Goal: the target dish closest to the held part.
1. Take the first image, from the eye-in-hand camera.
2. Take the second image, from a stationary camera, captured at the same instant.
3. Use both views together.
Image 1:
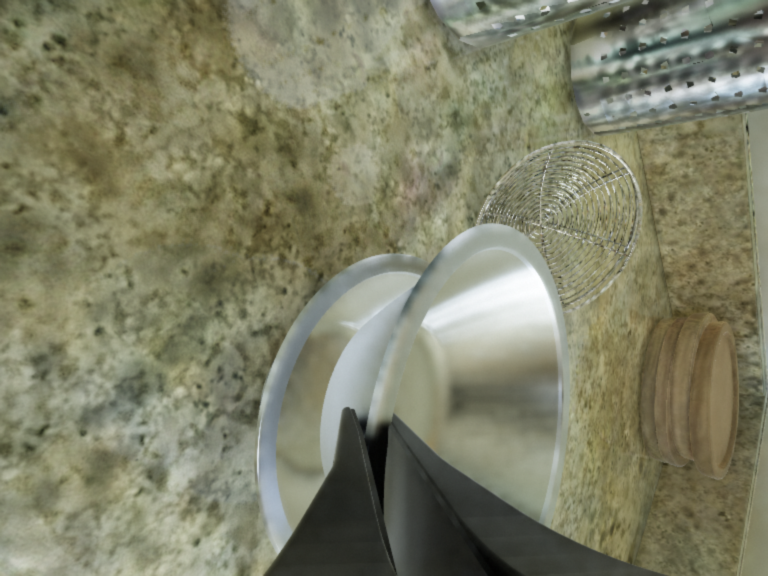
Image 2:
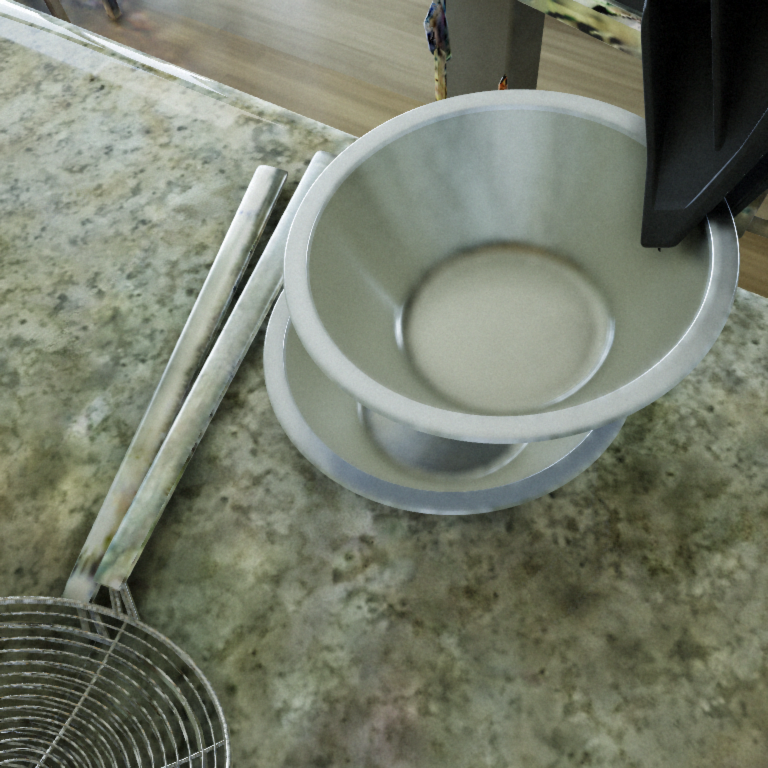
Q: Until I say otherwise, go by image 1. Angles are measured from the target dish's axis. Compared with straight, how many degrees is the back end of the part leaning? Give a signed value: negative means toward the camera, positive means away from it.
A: +4°
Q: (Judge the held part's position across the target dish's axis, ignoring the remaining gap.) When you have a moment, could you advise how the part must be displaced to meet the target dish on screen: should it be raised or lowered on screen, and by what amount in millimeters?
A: Lowered, 1.8 mm
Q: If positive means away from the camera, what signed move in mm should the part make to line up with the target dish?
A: +19.8 mm
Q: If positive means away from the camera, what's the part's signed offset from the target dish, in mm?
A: -19.8 mm
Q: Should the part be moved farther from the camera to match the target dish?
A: Yes
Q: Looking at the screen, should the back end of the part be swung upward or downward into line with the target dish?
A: downward
